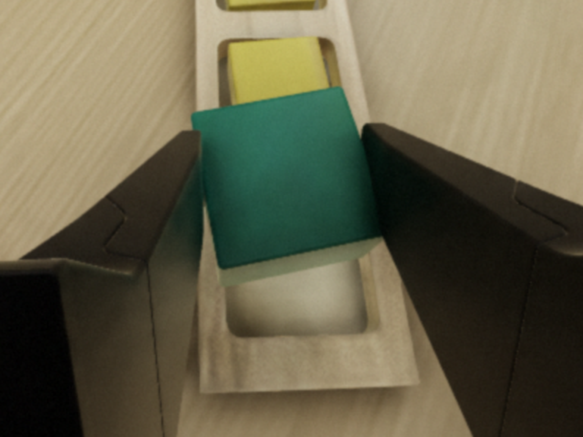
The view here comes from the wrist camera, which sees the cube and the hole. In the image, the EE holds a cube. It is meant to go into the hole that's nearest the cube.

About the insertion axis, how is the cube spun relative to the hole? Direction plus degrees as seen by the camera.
CCW 9°
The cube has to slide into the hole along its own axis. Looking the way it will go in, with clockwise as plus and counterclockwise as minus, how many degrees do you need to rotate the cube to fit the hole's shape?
+9°
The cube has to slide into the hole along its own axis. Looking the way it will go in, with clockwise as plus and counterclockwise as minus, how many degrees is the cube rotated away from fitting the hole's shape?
-9°
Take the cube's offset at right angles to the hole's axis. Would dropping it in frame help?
Yes
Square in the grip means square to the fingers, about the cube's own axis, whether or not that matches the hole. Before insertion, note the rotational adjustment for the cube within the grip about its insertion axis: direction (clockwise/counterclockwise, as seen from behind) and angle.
Clockwise, 9°
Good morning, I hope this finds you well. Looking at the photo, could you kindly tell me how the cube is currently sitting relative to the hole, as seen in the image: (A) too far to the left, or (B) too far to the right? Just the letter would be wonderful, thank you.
A
